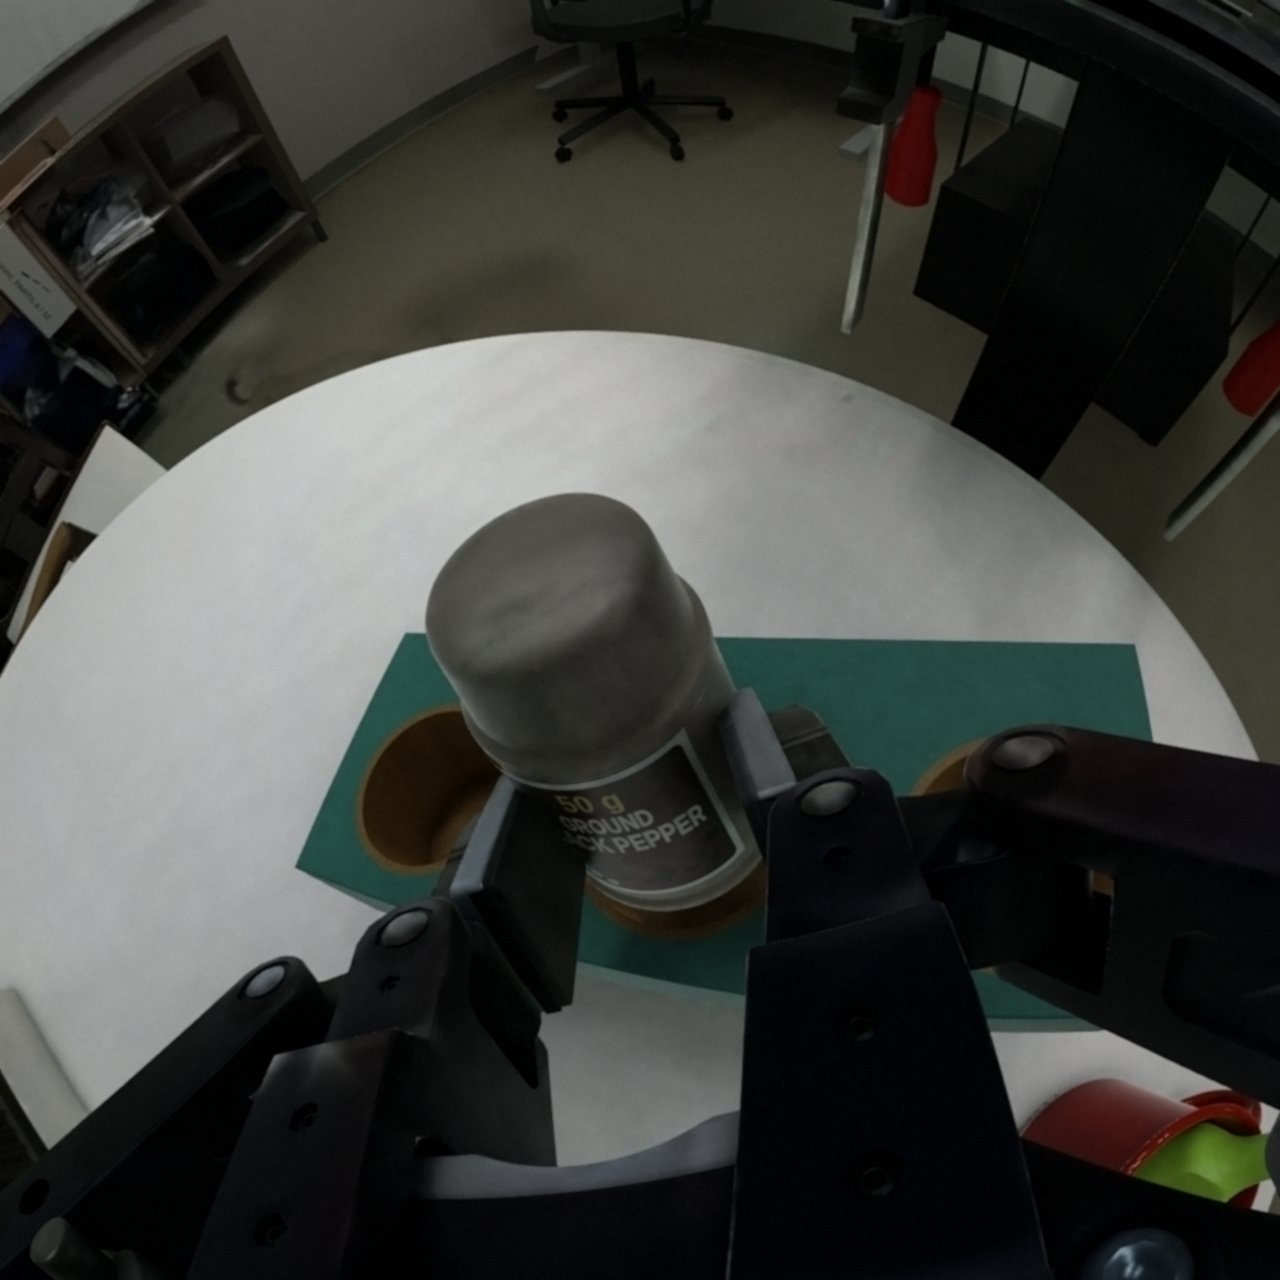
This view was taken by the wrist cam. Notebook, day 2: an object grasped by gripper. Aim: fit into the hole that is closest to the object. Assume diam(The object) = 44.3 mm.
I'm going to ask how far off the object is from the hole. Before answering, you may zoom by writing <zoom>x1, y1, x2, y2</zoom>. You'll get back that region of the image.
<zoom>310, 480, 890, 1060</zoom>
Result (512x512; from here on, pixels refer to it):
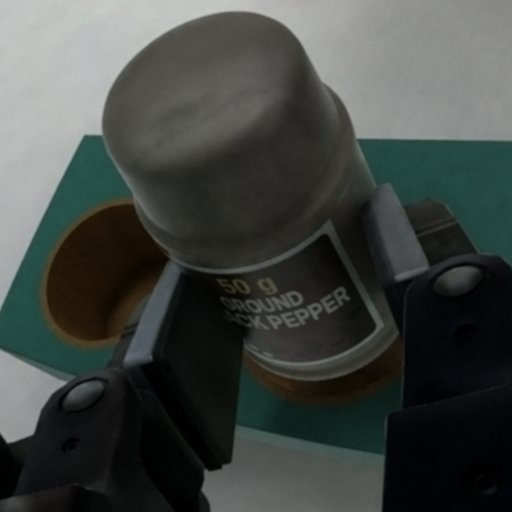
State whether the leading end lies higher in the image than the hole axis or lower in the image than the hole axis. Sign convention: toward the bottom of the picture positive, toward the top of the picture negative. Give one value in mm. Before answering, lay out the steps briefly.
Leading end at (319, 289), hole at (328, 303)
Gap along the axis ≈ 16.5 mm
Pushed straight in, it lands at (336, 314)
Its miss has a component of 11.7 px toward the bottom of the picture
Scale that way ≈ 3.57 px/mm
Offset = 11.7 / 3.57 = 3.3 mm
Answer: +3.3
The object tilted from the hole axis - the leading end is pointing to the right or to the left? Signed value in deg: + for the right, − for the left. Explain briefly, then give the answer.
Leading end at (319, 289)
50 mm back along its center line: (241, 157)
If it were straight, that would be at (236, 167)
The difference has a component of 4.3 px to the right
At about 5.87 px/mm, that's 4.3 / 5.87 = 0.7 mm
Its back end leans asin(0.7 / 50) = 1° that way, so its leading end points to the left
Answer: -1
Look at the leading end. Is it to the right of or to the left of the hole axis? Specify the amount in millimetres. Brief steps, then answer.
Leading end at (319, 289), hole at (328, 303)
Gap along the axis ≈ 16.5 mm
Pushed straight in, it lands at (336, 314)
Its miss has a component of 7.2 px to the right
Scale that way ≈ 3.82 px/mm
Offset = 7.2 / 3.82 = 1.9 mm
Answer: 1.9 mm right
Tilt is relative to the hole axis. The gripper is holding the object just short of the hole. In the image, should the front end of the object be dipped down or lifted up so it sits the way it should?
up
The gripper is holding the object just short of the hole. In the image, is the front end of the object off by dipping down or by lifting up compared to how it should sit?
down
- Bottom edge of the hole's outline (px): (331, 395)
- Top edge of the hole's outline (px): (325, 222)
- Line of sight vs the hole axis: 26 degrees
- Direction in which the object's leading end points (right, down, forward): [0.29, 0.63, 0.72]
